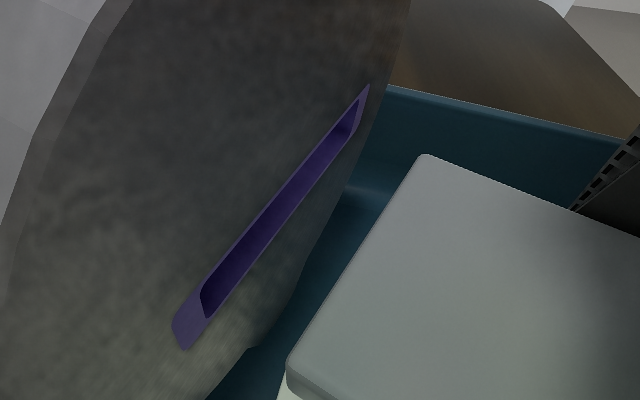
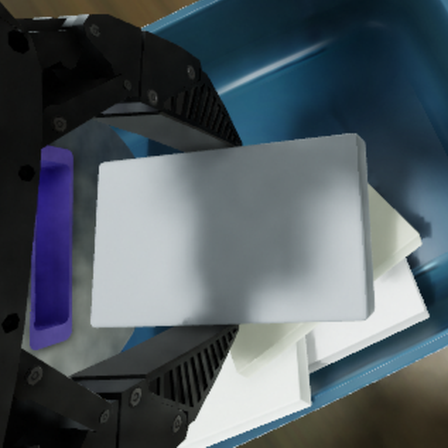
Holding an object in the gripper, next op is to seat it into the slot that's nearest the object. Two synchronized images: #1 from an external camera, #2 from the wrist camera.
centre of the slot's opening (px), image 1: [296, 190]
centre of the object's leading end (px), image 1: [363, 248]
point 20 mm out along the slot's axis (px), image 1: [358, 223]
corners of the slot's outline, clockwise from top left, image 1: [360, 95], [350, 135], [206, 322], [197, 290]
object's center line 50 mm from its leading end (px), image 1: [552, 344]
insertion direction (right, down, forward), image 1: [-0.87, -0.45, 0.20]
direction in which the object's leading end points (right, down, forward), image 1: [-0.86, -0.41, 0.31]
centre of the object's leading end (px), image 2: [107, 241]
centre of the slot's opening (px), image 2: [53, 241]
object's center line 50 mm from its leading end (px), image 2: [194, 235]
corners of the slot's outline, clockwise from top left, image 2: [37, 159], [70, 164], [68, 322], [33, 332]
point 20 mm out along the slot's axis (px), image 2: [91, 237]
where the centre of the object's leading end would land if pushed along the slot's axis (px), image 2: [62, 247]
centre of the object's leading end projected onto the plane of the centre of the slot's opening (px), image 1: [289, 208]

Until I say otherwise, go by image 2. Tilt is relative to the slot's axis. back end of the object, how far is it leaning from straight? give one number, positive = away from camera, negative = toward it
-6°

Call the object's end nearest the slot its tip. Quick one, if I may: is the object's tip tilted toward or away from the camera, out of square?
Away

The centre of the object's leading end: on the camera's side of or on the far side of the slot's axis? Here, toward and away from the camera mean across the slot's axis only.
far side

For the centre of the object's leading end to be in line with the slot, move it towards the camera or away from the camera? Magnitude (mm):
towards, 5 mm

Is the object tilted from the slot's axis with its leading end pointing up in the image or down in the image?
up

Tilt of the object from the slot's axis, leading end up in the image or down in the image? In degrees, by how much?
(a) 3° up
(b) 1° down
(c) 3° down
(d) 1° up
a

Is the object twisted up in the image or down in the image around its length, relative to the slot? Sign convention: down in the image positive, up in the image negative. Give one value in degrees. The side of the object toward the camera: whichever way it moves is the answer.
-1

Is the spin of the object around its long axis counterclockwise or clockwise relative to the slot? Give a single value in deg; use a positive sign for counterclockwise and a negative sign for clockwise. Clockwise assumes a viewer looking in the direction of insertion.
-1

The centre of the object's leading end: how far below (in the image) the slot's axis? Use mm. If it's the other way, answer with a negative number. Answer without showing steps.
3
